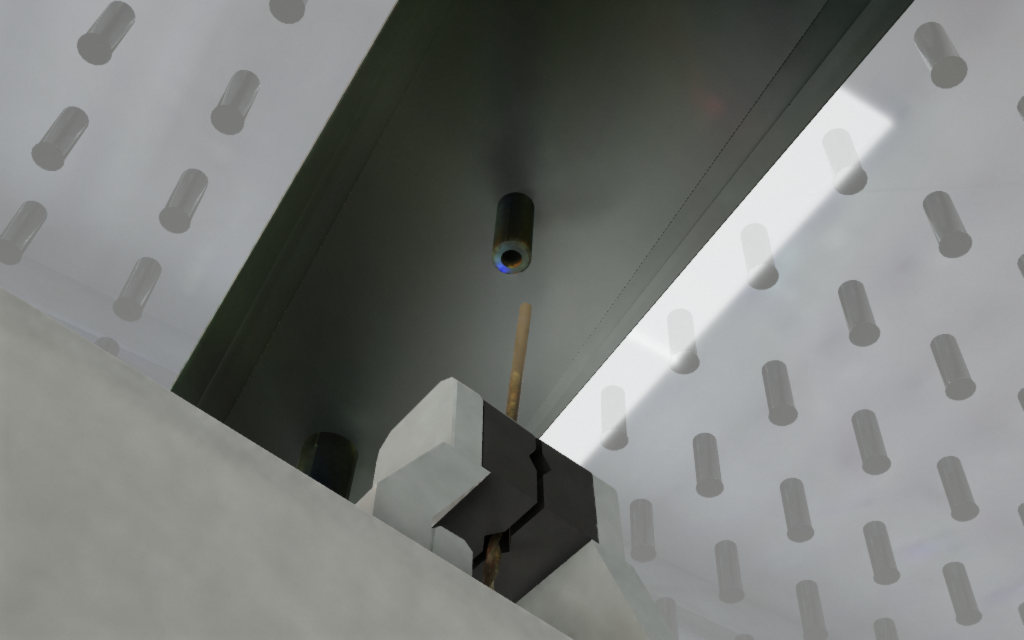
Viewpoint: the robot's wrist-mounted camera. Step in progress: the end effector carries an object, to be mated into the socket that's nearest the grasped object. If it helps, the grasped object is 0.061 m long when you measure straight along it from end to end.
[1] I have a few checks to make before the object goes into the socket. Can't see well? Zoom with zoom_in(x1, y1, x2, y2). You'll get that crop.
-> zoom_in(390, 220, 640, 470)
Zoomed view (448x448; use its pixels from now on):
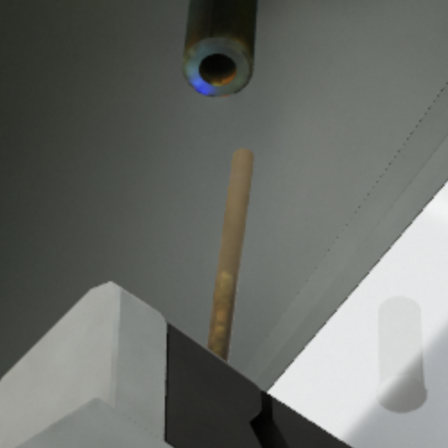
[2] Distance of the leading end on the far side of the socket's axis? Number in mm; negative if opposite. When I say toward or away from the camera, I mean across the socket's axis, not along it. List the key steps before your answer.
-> Leading end at (243, 155), socket at (217, 69)
Gap along the axis ≈ 10.3 mm
Pushed straight in, it lands at (247, 91)
Its miss has a component of 19.9 px farther from the camera
Scale that way ≈ 8.69 px/mm
Offset = 19.9 / 8.69 = 2.3 mm
Final answer: 2.3
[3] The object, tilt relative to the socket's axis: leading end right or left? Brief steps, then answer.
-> Leading end at (243, 155)
20 mm back along its center line: (224, 298)
If it were straight, that would be at (234, 293)
The difference has a component of 9.4 px left
At about 11.79 px/mm, that's 9.4 / 11.79 = 0.8 mm
Its back end leans asin(0.8 / 20) = 2° that way, so its leading end points right
Final answer: Right
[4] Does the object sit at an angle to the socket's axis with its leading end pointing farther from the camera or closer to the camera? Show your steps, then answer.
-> If it were straight, the object would be seen about 36° from end-on
It's seen about 38° from end-on
Its back end leans 38 - 36 = 2° farther from the camera, so its leading end points closer to the camera
Final answer: Closer
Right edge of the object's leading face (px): (254, 156)
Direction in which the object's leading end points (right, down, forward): [0.09, -0.62, 0.78]
